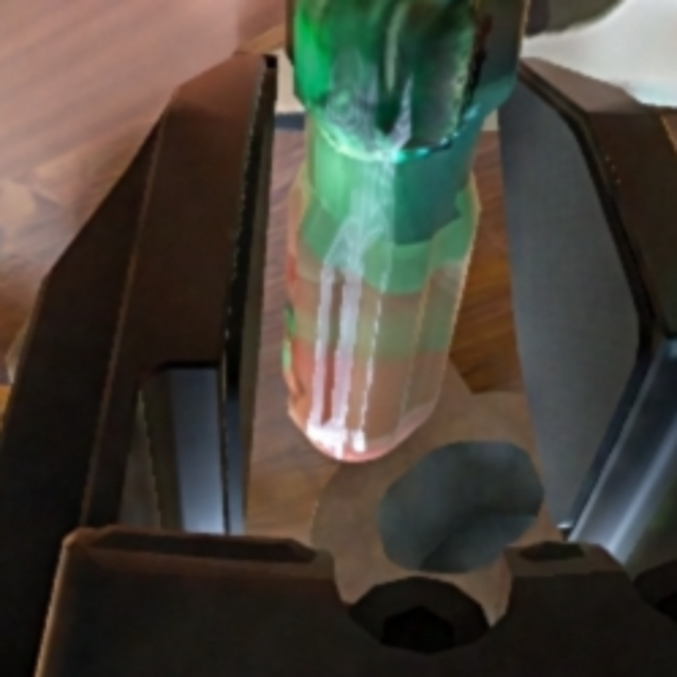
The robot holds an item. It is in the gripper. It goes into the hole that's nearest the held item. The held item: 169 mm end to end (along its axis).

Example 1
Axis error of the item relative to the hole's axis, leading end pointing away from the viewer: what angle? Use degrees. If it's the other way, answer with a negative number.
16.0

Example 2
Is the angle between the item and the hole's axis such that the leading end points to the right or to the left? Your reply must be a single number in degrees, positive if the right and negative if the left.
-19.2

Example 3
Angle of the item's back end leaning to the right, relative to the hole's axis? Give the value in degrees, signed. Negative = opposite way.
19.2

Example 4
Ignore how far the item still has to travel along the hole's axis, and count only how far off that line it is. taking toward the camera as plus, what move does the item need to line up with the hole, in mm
+6.7 mm

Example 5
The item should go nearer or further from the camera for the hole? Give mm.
Nearer, 6.7 mm.
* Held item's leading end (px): [355, 421]
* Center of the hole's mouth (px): [458, 504]
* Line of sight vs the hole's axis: 39.7 deg
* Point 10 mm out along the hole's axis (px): [442, 467]
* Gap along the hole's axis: 20.6 mm
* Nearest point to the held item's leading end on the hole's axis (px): [423, 424]
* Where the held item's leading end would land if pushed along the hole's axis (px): [395, 500]
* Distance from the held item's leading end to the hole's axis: 11.2 mm
